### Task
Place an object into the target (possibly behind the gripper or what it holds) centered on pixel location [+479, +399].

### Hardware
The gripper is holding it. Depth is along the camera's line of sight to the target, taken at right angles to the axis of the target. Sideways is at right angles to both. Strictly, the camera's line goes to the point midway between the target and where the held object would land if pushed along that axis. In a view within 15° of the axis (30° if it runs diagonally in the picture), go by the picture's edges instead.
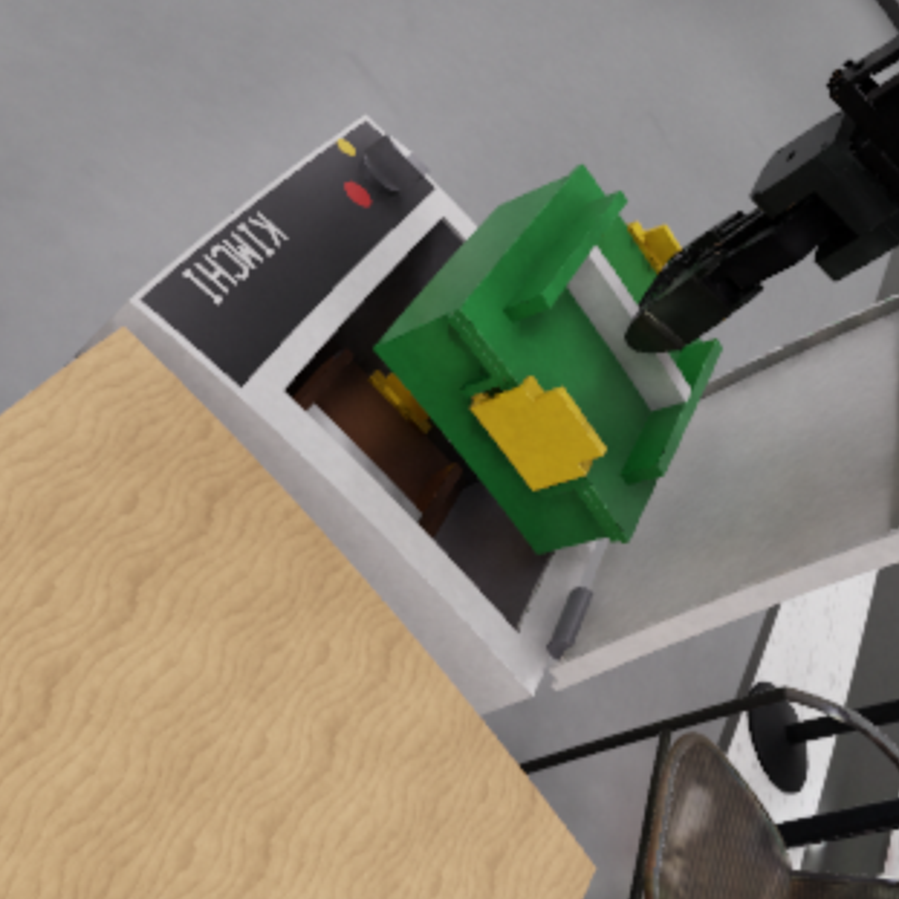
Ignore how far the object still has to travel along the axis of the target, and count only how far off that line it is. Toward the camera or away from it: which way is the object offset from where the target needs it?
Away

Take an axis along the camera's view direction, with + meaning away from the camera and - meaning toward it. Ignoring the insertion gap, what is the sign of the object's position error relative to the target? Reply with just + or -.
+

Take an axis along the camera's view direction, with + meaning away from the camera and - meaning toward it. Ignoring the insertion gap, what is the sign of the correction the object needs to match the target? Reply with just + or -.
-

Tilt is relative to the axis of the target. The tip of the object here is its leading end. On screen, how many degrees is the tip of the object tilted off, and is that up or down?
7.1°, up

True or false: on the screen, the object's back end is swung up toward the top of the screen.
False

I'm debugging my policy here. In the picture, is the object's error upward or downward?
Upward
